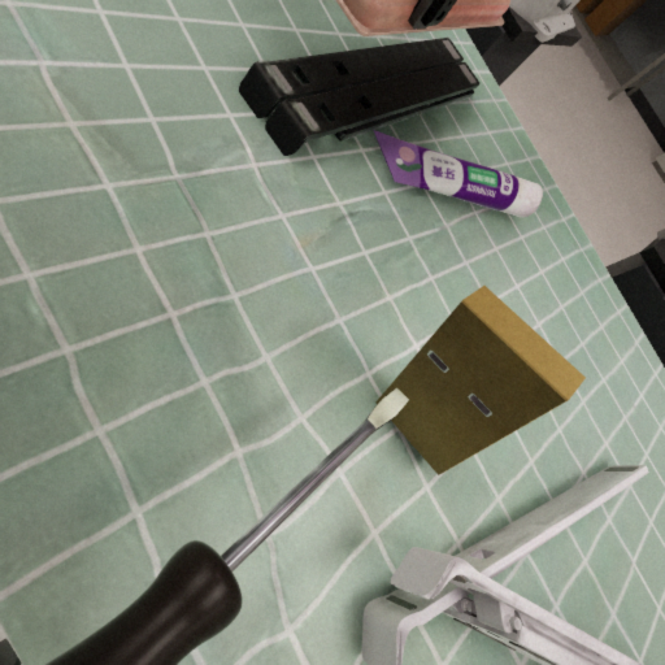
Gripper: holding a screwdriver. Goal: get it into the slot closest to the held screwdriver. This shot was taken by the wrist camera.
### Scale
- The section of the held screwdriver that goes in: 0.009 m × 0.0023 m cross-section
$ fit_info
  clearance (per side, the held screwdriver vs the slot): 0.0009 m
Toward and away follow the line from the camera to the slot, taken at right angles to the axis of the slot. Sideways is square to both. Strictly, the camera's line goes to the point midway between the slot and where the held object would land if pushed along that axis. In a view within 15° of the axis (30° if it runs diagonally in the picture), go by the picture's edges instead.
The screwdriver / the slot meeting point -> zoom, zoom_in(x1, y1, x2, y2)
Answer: zoom_in(340, 300, 470, 430)
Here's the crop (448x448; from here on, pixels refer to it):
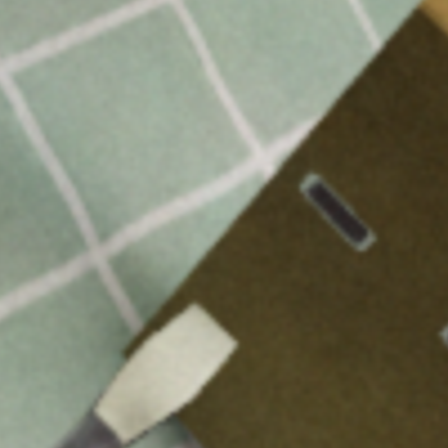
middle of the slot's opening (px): [336, 212]
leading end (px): [215, 325]
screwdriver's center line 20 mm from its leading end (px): [129, 407]
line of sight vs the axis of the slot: 46 degrees
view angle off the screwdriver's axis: 47 degrees
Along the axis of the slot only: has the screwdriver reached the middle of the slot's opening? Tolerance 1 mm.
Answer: no
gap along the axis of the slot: 27 mm
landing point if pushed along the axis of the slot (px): [333, 230]
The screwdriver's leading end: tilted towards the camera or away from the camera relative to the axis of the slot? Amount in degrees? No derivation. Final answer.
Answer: away, 6 degrees
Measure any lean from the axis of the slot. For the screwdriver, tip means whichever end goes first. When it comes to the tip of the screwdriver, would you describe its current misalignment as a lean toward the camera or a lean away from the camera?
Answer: Away
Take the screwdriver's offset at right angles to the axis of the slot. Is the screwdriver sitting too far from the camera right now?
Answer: Yes
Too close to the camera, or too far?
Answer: Too far.
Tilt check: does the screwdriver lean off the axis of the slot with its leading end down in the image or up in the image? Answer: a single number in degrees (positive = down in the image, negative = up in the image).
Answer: -4
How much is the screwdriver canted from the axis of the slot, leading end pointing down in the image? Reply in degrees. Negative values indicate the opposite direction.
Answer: -4
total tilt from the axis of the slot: 7 degrees
